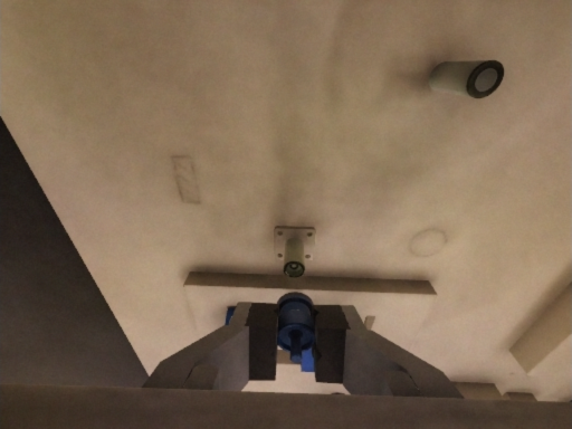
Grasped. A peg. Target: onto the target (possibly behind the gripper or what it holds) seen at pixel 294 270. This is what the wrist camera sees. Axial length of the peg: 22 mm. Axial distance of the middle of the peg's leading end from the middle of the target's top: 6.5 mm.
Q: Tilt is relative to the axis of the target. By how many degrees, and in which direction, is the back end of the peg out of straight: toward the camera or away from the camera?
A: 11°, toward the camera

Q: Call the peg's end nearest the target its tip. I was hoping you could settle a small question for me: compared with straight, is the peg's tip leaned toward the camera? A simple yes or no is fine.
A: No

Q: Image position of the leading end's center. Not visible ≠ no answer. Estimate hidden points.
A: [294, 306]

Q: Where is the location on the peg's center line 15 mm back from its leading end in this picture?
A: [295, 339]

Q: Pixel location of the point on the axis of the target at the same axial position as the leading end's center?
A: [294, 283]

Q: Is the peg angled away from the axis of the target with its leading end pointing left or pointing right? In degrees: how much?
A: 1 degree left

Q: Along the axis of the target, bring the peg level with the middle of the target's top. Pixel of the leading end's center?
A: [295, 292]

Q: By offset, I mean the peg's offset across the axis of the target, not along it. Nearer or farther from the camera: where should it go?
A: nearer

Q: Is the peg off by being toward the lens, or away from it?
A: Away from the lens, 12.6 mm.

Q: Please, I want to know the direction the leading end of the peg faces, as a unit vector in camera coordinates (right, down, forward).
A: [0.02, -0.36, 0.93]

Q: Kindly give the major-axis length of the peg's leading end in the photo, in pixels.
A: 38

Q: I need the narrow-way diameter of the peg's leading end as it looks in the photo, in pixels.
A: 30

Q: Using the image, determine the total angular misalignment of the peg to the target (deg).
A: 11
